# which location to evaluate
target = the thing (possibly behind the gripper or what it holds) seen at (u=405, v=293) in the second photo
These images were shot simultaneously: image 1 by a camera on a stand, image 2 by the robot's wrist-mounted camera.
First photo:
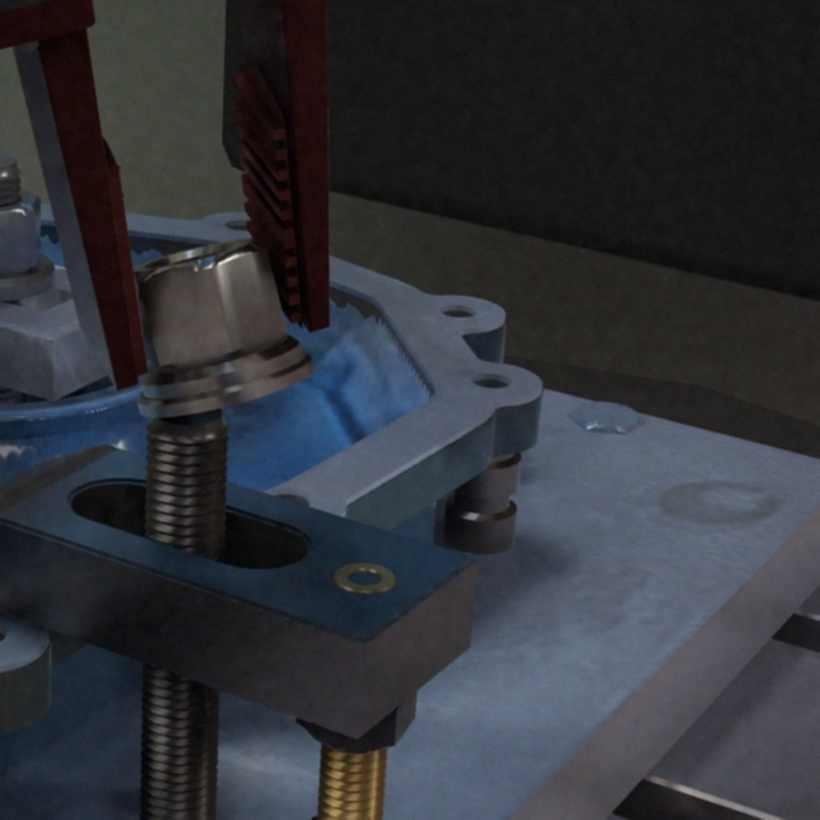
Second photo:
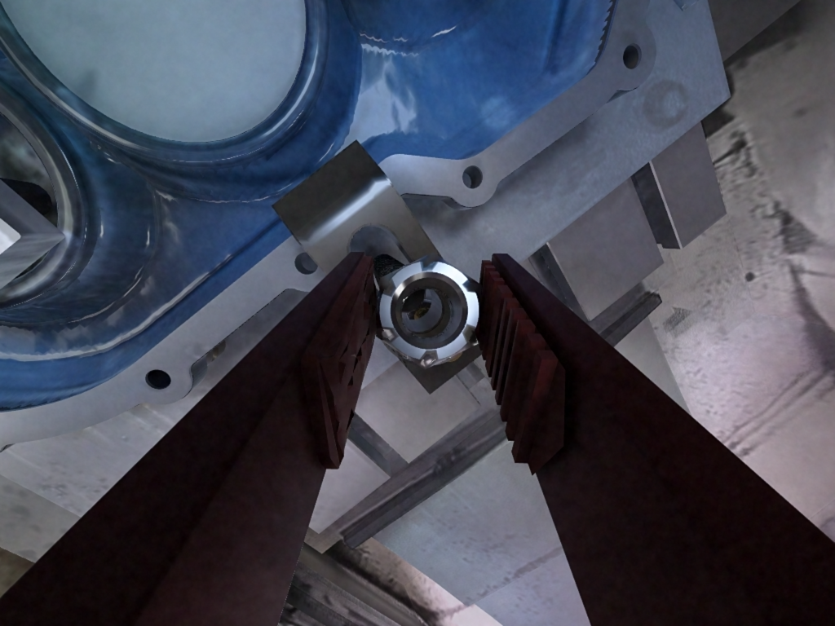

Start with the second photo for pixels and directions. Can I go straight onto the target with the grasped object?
Not yet. Tilt the grasped object's back end 11° right and 17° down in the image, pivoting on its leading end. Shift the grasped object 6 mm left and 5 mm up in the image. Then slide it straight on.
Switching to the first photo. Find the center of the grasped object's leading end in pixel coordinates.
(227, 390)
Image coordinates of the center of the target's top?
(187, 411)
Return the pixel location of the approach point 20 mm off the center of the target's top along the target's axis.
(190, 307)
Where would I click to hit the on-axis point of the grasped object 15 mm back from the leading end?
(206, 309)
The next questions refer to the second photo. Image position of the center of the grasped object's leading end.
(426, 313)
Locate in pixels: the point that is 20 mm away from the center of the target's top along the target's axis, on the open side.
(417, 308)
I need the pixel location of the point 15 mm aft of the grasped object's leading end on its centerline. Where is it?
(427, 311)
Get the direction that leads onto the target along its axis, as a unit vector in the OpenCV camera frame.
[-0.19, -0.26, 0.95]
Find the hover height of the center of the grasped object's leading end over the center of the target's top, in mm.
6 mm
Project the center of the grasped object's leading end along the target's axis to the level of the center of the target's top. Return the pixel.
(422, 308)
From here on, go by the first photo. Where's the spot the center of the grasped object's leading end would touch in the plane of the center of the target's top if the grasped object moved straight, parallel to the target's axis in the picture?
(226, 419)
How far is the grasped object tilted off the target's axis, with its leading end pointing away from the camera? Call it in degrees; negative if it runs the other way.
-12
